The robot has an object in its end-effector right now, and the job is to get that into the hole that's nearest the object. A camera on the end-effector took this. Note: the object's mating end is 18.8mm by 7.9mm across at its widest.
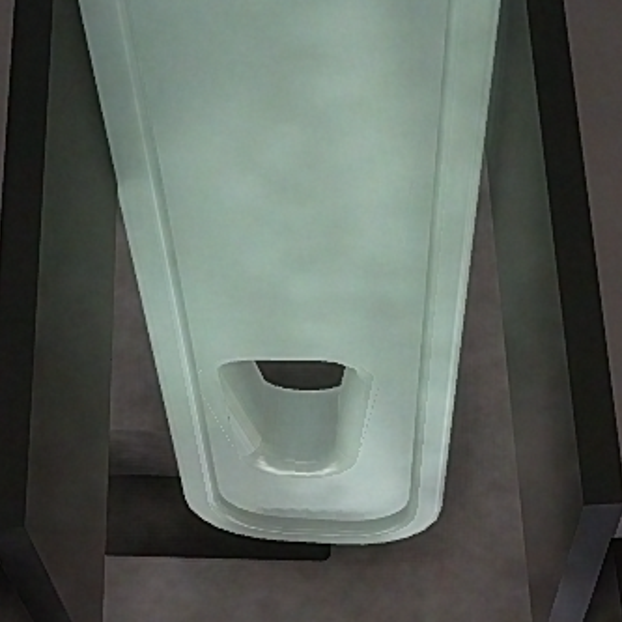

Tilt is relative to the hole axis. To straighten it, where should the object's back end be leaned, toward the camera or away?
It should be leaned toward the camera.
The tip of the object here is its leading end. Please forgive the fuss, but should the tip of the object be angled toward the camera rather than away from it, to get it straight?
No
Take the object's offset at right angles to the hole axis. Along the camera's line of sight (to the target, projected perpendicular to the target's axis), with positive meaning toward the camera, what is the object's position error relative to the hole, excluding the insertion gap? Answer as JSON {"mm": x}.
{"mm": 1.3}
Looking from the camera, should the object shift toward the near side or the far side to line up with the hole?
Far side
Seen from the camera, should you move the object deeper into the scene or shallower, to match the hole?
Deeper
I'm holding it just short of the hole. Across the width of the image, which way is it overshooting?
To the right.
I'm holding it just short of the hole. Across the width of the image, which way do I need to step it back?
To the left.
